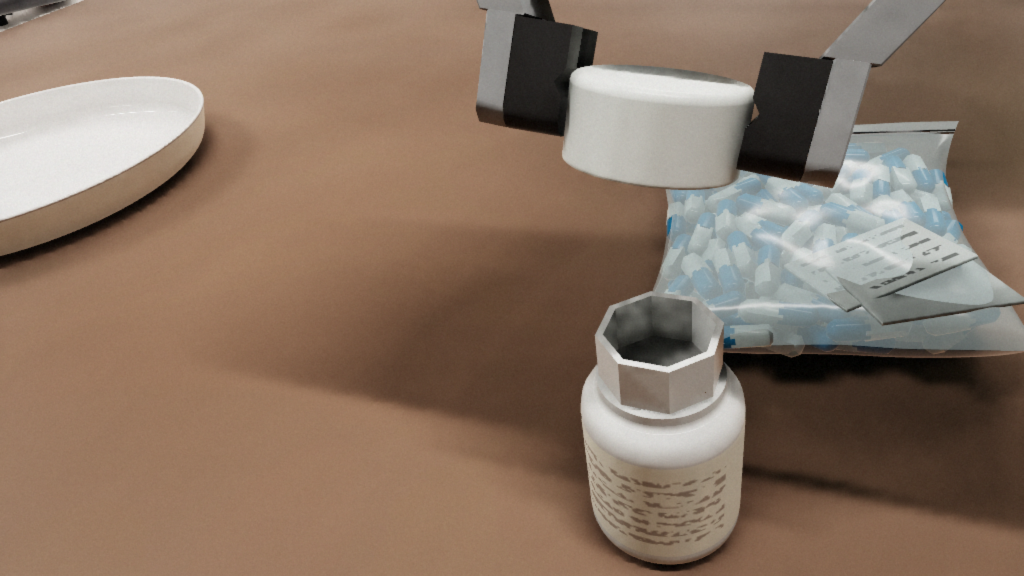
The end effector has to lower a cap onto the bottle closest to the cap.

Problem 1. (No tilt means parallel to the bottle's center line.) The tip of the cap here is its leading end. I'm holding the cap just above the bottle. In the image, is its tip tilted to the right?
No

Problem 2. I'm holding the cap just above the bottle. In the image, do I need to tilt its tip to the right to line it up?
Yes

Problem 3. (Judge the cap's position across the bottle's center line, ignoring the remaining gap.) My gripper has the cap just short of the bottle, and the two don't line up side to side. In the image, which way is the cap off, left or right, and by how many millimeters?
Left, 0.8 mm

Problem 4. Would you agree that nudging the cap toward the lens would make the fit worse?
No

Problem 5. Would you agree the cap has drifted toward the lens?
No

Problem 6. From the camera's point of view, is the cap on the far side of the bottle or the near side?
The far side

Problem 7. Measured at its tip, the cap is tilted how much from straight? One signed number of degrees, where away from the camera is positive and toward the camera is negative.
-13°

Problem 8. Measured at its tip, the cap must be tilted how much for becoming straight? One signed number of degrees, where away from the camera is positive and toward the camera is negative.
+13°
